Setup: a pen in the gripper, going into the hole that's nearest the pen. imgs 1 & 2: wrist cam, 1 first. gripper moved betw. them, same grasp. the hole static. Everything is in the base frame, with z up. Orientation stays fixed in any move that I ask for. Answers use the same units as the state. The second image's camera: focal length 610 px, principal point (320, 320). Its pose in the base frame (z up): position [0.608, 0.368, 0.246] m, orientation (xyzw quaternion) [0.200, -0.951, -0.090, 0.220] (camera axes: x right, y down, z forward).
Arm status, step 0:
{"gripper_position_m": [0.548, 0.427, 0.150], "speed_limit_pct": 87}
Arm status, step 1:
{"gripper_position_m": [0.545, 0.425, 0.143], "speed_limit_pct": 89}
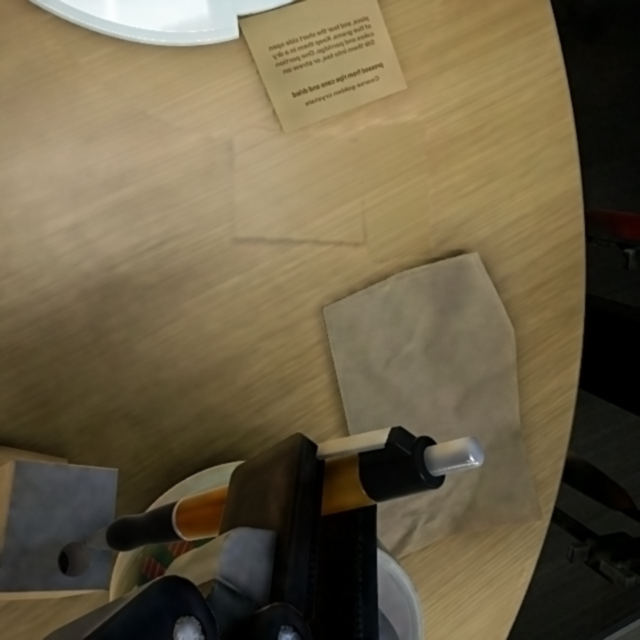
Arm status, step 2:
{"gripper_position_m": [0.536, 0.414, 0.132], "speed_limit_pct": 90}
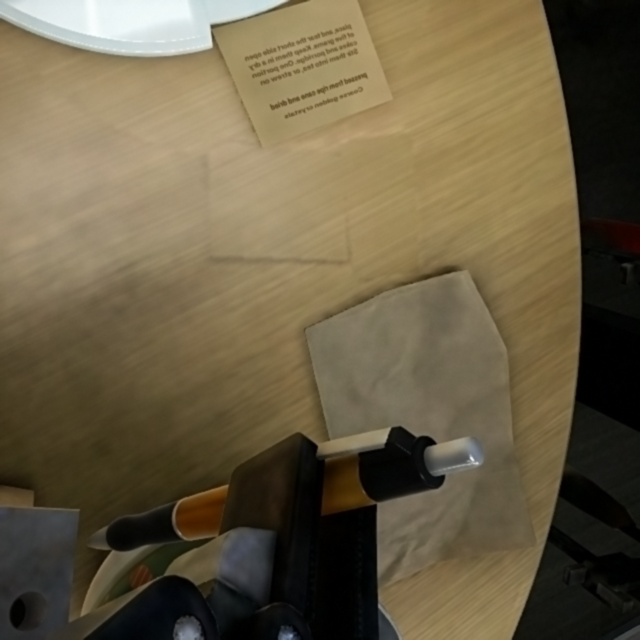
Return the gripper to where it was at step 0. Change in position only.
[0.012, 0.013, 0.018]
